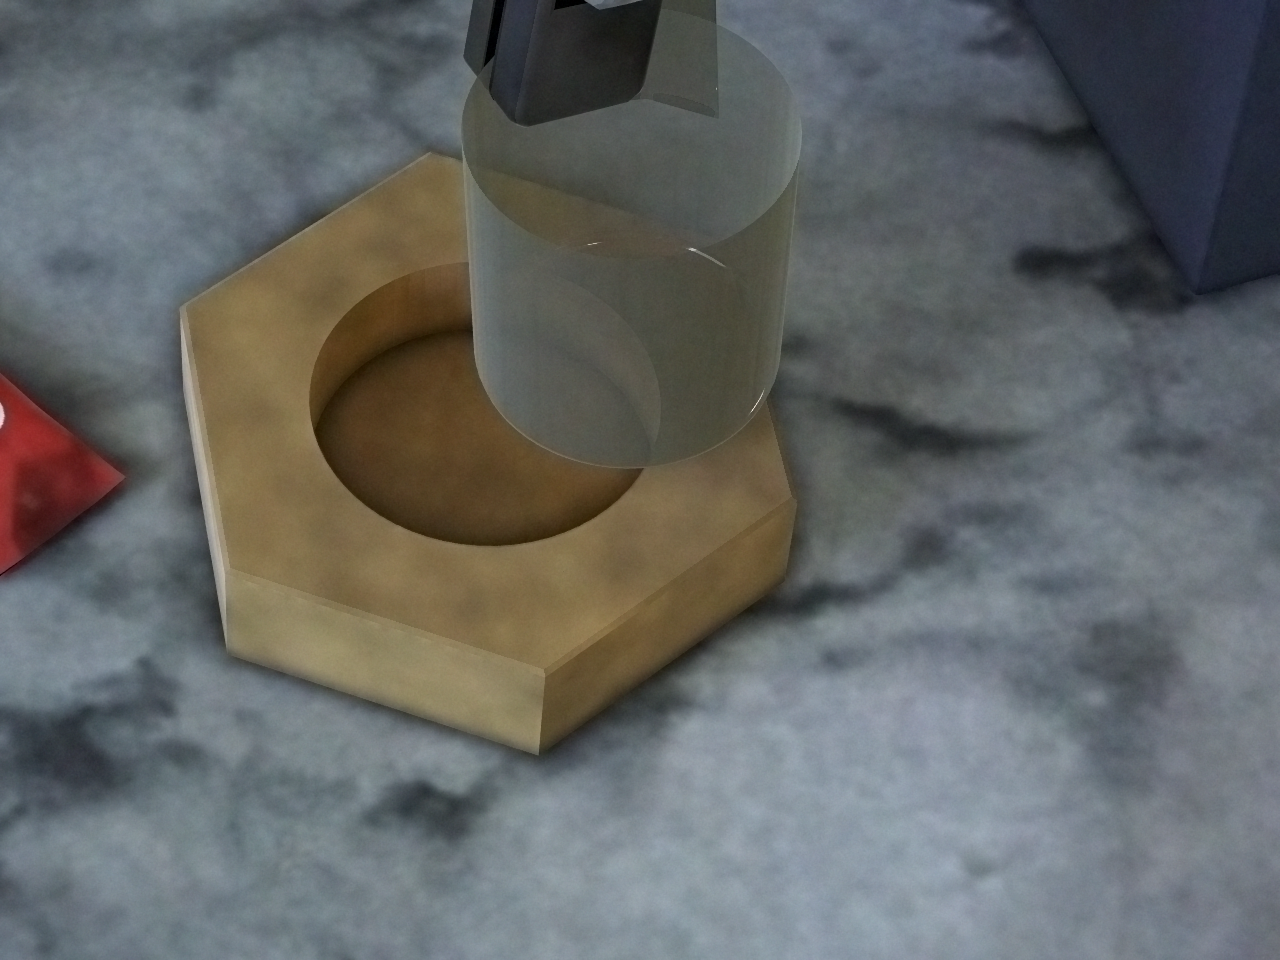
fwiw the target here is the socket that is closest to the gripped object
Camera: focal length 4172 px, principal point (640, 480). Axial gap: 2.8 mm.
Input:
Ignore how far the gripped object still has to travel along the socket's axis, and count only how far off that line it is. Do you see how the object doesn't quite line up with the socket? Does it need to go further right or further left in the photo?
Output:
It needs to go further left.
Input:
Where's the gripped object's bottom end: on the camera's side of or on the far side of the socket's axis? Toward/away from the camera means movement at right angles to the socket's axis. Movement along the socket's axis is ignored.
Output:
far side
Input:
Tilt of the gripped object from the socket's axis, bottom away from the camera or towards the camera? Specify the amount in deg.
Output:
towards, 2°
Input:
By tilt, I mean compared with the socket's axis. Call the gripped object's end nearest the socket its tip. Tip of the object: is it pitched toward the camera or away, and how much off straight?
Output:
Toward, 2°
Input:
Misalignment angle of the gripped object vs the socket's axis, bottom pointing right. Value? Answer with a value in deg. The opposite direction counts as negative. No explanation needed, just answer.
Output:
3
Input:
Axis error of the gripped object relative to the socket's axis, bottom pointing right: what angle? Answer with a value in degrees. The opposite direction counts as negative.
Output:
3
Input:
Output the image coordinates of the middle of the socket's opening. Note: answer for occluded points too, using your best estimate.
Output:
(485, 400)
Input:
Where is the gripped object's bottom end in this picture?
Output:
(627, 354)
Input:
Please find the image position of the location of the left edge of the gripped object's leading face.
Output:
(476, 347)
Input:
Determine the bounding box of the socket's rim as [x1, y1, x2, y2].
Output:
[310, 262, 659, 545]
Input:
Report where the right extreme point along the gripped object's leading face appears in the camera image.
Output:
(778, 362)
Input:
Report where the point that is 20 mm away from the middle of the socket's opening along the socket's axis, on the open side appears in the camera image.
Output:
(490, 315)
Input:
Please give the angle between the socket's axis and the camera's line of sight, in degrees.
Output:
36°
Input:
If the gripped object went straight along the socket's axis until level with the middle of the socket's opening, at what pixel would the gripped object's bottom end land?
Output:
(625, 366)
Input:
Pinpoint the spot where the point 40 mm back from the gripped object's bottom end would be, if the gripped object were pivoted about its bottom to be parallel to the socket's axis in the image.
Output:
(645, 177)
